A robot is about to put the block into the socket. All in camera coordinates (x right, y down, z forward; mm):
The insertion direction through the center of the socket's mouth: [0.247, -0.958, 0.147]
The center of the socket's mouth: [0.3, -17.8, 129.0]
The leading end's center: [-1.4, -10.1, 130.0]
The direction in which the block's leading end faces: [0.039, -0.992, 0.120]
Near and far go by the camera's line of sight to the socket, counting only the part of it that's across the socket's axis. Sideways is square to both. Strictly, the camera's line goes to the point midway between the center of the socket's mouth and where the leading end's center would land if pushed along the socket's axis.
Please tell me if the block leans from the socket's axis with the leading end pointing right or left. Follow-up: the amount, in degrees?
left, 12°
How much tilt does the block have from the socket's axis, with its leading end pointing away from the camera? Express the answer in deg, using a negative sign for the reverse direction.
-1
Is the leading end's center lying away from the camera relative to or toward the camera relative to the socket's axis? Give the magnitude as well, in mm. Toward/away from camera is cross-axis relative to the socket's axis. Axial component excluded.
away, 2.2 mm
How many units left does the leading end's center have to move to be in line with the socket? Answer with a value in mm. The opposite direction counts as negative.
0.3
